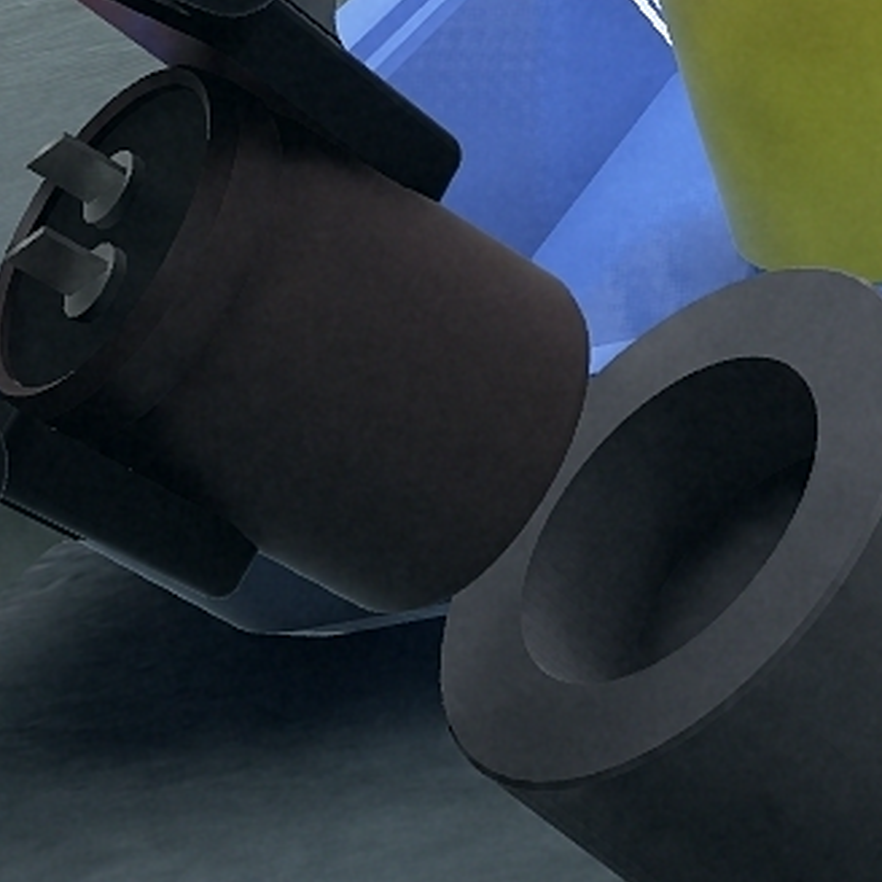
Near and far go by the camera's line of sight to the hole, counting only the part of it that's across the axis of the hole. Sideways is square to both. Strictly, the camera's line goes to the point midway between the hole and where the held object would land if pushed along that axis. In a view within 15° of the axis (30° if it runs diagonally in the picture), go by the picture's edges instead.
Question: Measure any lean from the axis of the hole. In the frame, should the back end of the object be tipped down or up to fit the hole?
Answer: up
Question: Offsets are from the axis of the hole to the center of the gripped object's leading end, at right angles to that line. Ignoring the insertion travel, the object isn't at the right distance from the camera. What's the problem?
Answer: It's too far from the camera.
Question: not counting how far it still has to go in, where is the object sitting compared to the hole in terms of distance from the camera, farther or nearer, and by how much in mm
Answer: farther, 3.8 mm
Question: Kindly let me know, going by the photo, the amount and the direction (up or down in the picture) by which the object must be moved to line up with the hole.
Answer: Up, 6.3 mm
